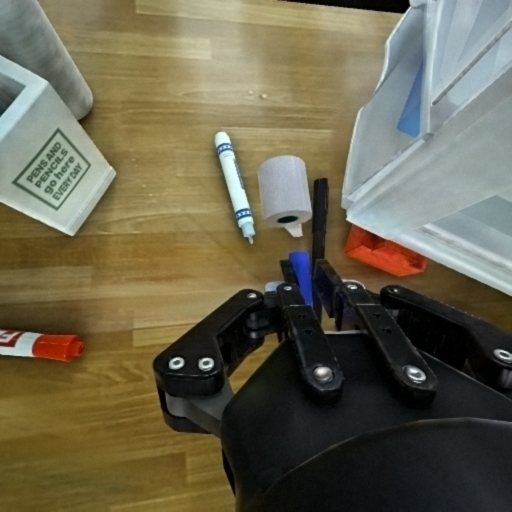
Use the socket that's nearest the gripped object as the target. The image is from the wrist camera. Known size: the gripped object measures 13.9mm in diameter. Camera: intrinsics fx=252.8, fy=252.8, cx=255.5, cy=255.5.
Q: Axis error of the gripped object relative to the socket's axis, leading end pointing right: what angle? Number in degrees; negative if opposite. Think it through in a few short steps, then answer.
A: Leading end at (298,253)
20 mm back along its center line: (300,282)
If it were straight, that would be at (302,282)
The difference has a component of 1.7 px left
At about 1.5 px/mm, that's 1.7 / 1.5 = 1.1 mm
Its rear end leans asin(1.1 / 20) = 3° that way, so its leading end points right
Final answer: 3
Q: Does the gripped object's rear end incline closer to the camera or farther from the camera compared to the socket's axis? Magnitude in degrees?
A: Closer, 1°
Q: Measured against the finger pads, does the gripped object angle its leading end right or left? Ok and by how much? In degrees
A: Left, 1°
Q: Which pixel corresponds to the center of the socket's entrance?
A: (287,219)
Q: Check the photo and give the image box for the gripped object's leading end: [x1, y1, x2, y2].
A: [288, 251, 308, 255]
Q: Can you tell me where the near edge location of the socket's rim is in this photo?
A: (287,216)
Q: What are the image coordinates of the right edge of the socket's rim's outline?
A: (297,218)
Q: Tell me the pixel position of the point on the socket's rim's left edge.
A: (277,221)
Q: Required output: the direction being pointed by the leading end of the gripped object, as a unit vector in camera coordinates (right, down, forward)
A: [-0.04, -0.98, 0.20]
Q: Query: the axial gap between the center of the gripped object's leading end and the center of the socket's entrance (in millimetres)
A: 27.5 mm
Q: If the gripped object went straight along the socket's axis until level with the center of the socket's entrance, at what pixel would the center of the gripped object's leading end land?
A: (293,215)
